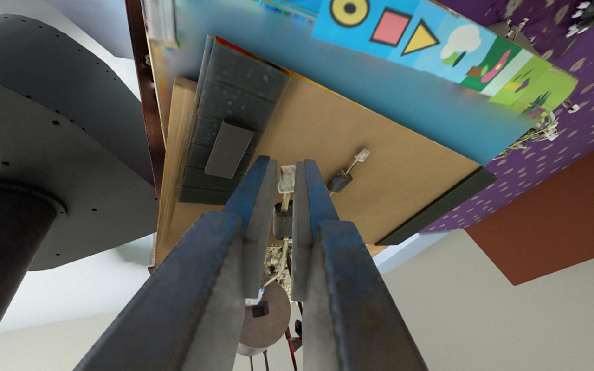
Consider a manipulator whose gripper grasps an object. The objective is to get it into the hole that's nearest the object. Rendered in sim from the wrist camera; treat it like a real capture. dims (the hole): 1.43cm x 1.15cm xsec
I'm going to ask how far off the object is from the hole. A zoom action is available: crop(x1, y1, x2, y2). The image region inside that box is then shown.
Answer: crop(200, 250, 300, 350)
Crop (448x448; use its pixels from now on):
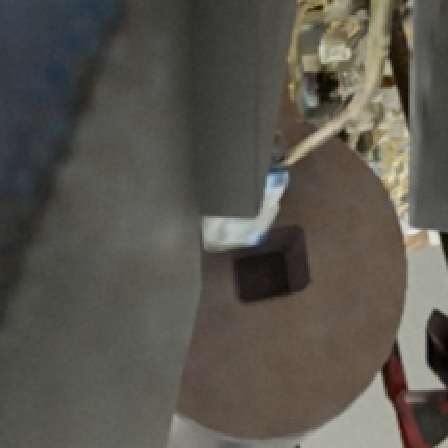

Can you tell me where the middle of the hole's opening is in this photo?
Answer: (271, 262)

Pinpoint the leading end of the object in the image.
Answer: (232, 224)

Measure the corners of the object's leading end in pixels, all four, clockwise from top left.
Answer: (199, 205), (259, 194), (266, 242), (204, 255)

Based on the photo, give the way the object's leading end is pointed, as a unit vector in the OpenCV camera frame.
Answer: [-0.27, 0.74, 0.61]

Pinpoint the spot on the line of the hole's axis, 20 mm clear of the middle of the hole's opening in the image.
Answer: (294, 230)

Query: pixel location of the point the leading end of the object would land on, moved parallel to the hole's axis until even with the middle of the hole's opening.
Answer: (232, 225)

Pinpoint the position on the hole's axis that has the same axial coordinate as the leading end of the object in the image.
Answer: (271, 261)

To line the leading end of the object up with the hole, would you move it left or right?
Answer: Right

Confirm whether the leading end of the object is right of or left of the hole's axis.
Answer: Left

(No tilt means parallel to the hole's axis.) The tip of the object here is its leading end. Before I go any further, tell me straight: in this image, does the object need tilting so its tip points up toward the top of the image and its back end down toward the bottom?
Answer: Yes

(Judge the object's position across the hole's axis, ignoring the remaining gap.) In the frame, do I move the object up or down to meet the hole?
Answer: down

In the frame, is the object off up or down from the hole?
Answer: up

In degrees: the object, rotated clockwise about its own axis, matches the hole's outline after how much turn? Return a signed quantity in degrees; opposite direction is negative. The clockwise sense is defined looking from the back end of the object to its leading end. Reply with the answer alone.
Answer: 0.7
